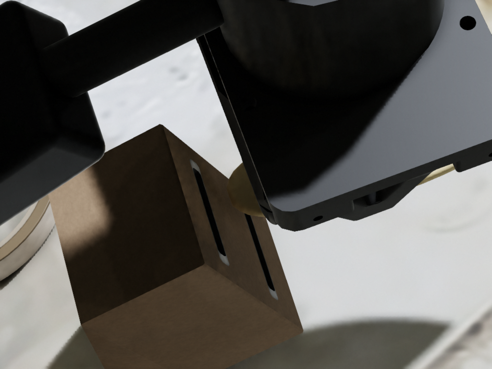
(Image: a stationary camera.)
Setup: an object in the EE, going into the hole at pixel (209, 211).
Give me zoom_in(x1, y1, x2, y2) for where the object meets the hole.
zoom_in(130, 140, 330, 340)
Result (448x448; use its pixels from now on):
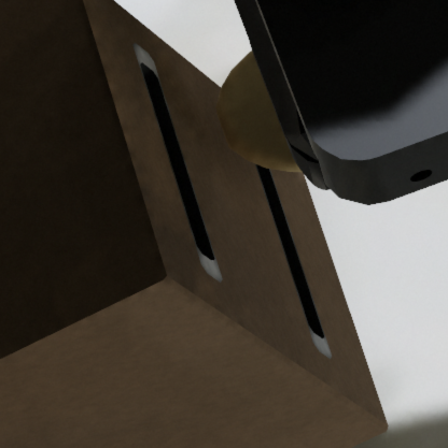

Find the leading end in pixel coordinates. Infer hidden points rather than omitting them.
(222, 127)

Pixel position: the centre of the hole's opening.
(177, 160)

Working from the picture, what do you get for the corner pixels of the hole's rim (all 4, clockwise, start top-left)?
(138, 59), (156, 73), (216, 263), (198, 251)

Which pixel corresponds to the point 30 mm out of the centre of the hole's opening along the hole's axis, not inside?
(375, 62)

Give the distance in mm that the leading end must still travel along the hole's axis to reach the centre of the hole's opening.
2.7 mm

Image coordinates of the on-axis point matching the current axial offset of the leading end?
(194, 151)

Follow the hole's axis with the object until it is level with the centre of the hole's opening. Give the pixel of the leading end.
(205, 135)

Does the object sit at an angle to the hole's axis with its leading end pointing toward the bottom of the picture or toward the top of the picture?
up

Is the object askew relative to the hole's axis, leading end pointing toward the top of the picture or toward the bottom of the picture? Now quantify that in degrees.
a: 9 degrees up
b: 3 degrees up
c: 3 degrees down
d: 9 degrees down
a

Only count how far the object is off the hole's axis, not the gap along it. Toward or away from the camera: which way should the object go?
Toward the camera

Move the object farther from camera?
No

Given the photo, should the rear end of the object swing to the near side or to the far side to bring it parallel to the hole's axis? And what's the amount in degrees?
near side, 19 degrees

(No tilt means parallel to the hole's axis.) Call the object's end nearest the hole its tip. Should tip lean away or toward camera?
away
